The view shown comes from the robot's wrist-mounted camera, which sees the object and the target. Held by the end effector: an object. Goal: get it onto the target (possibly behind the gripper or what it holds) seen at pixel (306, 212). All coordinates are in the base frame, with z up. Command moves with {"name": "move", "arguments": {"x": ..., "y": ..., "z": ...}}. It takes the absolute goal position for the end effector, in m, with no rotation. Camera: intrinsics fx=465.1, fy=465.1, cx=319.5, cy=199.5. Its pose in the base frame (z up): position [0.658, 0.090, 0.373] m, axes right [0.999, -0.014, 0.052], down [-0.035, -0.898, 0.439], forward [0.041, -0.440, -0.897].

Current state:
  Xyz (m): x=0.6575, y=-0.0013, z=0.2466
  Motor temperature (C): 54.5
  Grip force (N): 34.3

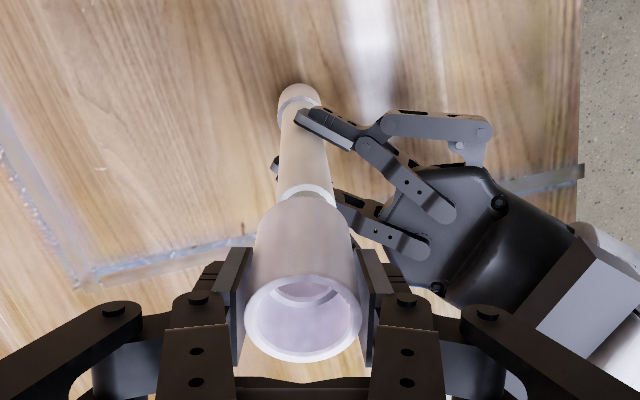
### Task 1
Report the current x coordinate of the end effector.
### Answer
0.6575
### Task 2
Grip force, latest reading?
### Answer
34.3 N
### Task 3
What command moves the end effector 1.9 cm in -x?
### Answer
{"name": "move", "arguments": {"x": 0.6385, "y": -0.0013, "z": 0.2466}}
